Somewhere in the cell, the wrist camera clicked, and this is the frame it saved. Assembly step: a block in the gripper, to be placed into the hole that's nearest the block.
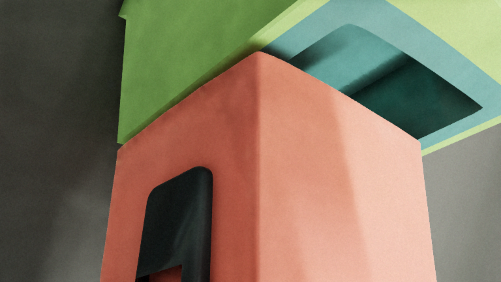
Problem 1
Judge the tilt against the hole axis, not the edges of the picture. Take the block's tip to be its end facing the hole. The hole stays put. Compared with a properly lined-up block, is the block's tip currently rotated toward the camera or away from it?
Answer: The tip is rotated 1.9° away from the camera.

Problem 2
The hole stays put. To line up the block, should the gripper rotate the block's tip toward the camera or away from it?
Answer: Rotate the tip 1.9° toward the camera.

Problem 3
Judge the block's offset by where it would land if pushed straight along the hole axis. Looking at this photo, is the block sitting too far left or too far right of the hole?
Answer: It's sitting too far left.

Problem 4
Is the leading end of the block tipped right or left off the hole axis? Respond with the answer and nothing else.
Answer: Right

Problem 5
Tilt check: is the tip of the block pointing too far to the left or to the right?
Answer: right
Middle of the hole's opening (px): (330, 123)
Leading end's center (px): (264, 145)
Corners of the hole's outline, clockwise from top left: (177, 137), (357, 11), (485, 109), (314, 186)
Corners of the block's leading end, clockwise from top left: (113, 149), (265, 38), (421, 140), (263, 206)
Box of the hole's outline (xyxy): [177, 11, 485, 186]
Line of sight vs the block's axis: 59.7 deg
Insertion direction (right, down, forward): [-0.07, -0.87, 0.49]
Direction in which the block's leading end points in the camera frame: [0.01, -0.86, 0.51]
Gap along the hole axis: 5.6 mm
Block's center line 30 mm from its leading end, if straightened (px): (273, 245)
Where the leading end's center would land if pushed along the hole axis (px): (262, 128)
